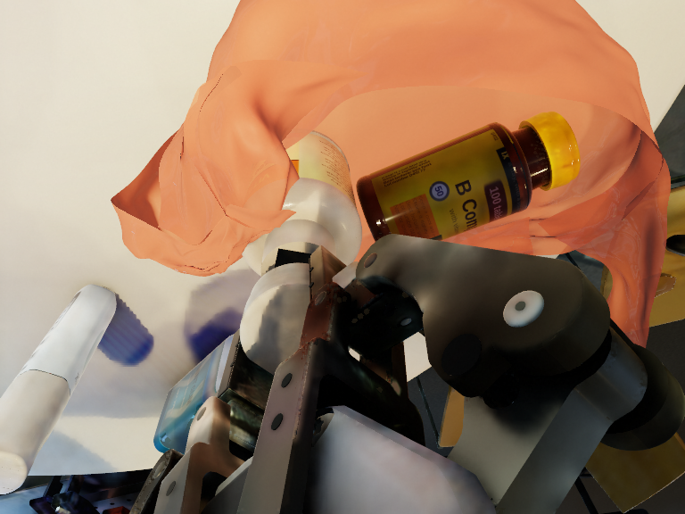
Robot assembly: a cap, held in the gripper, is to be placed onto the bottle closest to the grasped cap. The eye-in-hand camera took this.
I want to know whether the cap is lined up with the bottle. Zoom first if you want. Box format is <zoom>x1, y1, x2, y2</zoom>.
<zoom>200, 210, 410, 420</zoom>
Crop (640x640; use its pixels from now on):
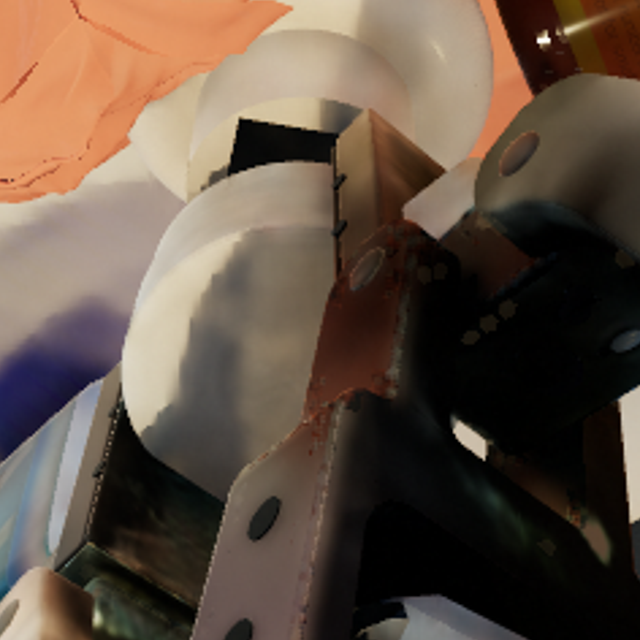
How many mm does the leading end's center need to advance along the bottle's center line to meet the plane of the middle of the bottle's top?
12.4 mm
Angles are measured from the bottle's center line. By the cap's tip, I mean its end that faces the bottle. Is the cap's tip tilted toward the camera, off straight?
No.
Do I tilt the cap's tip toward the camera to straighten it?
Yes.
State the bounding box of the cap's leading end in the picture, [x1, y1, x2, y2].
[148, 161, 448, 424]
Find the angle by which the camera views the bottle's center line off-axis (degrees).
39.0
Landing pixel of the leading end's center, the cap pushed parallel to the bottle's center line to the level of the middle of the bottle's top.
[301, 235]
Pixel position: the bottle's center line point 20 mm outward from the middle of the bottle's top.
[302, 299]
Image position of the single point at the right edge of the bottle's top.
[422, 196]
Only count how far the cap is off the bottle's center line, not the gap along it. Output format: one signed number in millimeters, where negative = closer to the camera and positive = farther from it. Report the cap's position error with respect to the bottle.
7.2
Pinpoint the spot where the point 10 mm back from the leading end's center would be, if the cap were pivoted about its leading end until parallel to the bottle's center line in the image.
[298, 356]
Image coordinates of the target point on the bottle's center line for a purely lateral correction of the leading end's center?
[302, 257]
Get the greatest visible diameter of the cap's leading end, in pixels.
301
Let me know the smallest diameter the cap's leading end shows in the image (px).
262
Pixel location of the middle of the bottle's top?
[304, 194]
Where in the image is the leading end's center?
[300, 299]
